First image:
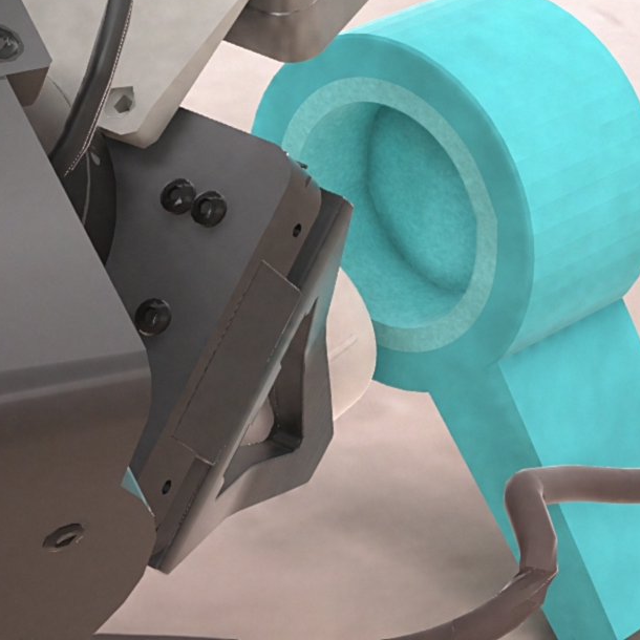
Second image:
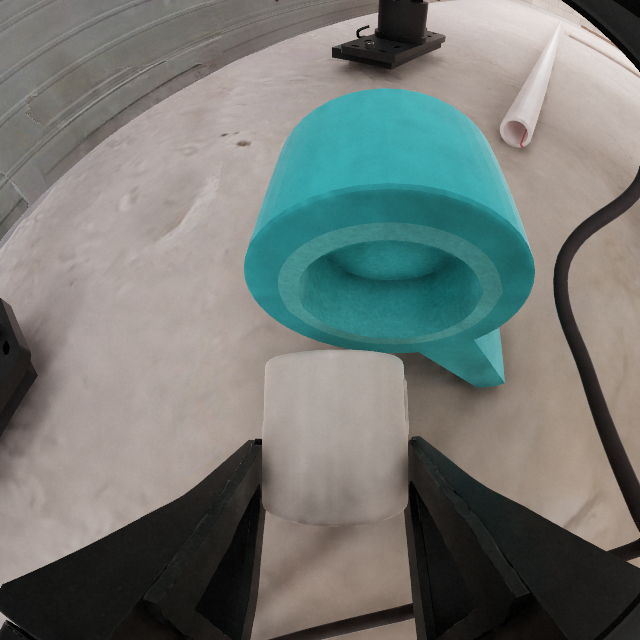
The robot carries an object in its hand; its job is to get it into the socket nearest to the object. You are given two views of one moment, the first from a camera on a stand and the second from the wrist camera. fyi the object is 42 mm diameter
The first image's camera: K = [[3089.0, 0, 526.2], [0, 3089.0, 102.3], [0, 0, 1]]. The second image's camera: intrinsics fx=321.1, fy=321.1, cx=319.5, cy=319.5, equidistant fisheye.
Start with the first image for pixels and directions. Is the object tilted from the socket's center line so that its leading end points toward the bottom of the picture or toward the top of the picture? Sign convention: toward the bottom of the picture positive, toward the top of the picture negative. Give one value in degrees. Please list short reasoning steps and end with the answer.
Leading end at (291, 317)
10 mm back along its center line: (260, 341)
If it were straight, that would be at (256, 333)
The difference has a component of 8.9 px toward the bottom of the picture
At about 5.19 px/mm, that's 8.9 / 5.19 = 1.7 mm
Its back end leans asin(1.7 / 10) = 10° that way, so its leading end points toward the top of the picture
Final answer: -10
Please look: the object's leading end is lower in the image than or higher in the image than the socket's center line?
lower
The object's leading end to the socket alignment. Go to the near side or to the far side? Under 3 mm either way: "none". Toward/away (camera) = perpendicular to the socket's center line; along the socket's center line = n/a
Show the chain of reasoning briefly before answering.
The first image: leading end at (291, 317), socket at (384, 215)
The second image: leading end at (334, 364), socket at (389, 301)
Let g be the gap along the axis, d the offset away from the first image's camera, and s the offset downward in the first image
s ≈ 10.6 mm
In the first image it looks 24.5 mm out along the axis: 0.7 g + 0.71 d - 0.01 s = 24.5
In the second image it looks -16.0 mm across the axis (right is positive): -0.85 d + 0.53 s = -16.0
Solving: g = 9.4 mm, d = 25.4 mm
Final answer: near side
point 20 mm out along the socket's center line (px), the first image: (315, 246)
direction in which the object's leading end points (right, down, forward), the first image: [0.53, -0.41, 0.74]
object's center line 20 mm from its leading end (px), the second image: (334, 430)
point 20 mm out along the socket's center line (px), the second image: (386, 379)
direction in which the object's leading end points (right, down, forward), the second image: [0.00, -0.95, 0.32]
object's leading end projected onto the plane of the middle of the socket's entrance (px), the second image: (337, 336)
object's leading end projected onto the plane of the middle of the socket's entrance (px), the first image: (323, 302)
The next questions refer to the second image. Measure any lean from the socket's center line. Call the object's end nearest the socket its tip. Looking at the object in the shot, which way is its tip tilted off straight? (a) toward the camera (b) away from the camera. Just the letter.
a
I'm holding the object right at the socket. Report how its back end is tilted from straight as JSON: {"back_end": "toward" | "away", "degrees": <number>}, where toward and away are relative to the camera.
{"back_end": "away", "degrees": 8}
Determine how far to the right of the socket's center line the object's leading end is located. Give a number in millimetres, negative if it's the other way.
-13.7
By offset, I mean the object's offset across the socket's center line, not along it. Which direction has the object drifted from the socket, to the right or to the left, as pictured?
It has drifted to the left.
